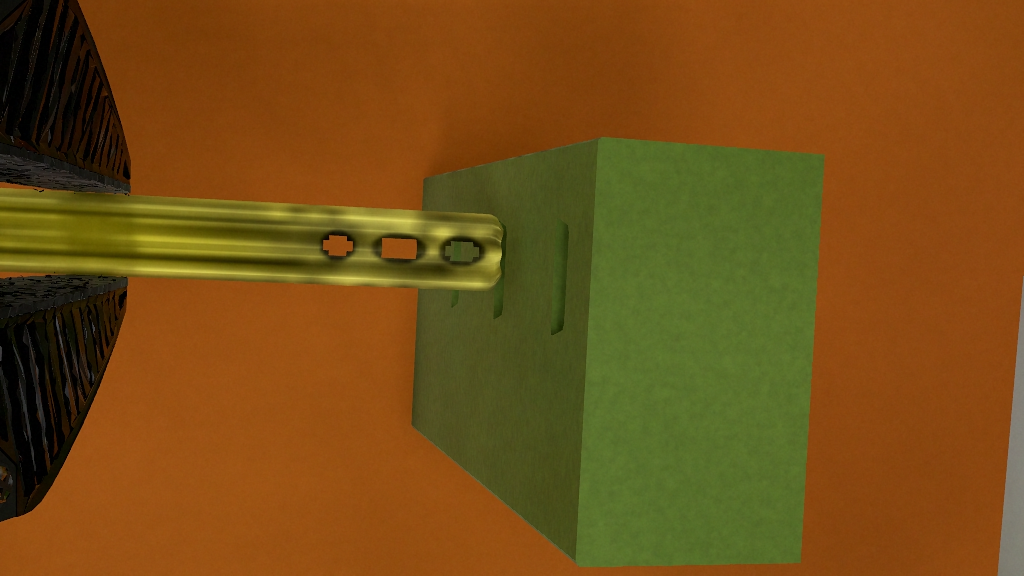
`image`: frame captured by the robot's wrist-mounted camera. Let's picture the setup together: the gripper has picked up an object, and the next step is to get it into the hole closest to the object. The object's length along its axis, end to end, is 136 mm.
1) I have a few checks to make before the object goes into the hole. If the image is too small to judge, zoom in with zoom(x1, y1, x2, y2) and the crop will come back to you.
zoom(230, 40, 640, 450)
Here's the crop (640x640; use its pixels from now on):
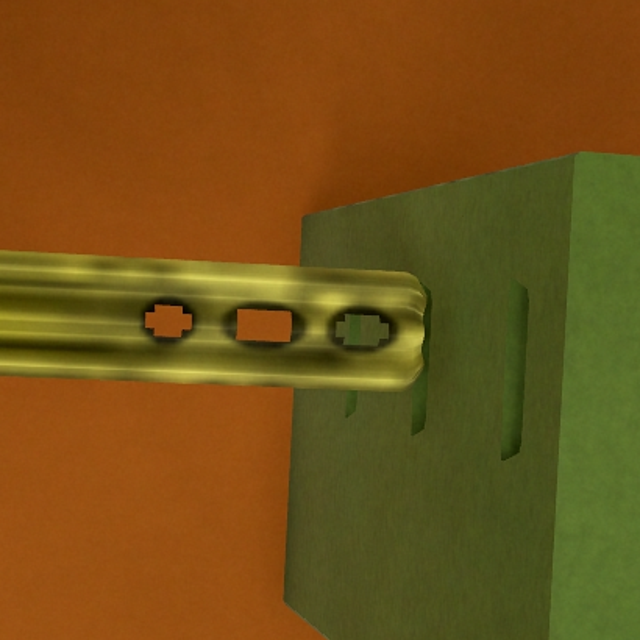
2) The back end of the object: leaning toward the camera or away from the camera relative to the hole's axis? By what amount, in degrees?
away, 2 deg
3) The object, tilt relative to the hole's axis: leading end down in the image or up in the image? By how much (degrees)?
0 deg
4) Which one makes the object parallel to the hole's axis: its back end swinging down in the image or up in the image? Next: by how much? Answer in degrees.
0 deg
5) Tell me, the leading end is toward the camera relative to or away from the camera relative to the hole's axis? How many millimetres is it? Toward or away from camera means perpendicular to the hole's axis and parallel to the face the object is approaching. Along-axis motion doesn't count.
toward, 10.4 mm
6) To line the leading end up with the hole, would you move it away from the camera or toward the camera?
away
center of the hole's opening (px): (421, 359)
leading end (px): (423, 333)
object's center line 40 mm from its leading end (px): (61, 316)
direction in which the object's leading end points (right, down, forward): [0.97, 0.04, 0.22]
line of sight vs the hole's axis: 75 deg
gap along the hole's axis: 2.6 mm
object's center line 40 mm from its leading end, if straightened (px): (62, 314)
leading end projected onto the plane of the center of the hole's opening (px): (446, 334)
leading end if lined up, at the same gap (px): (399, 358)
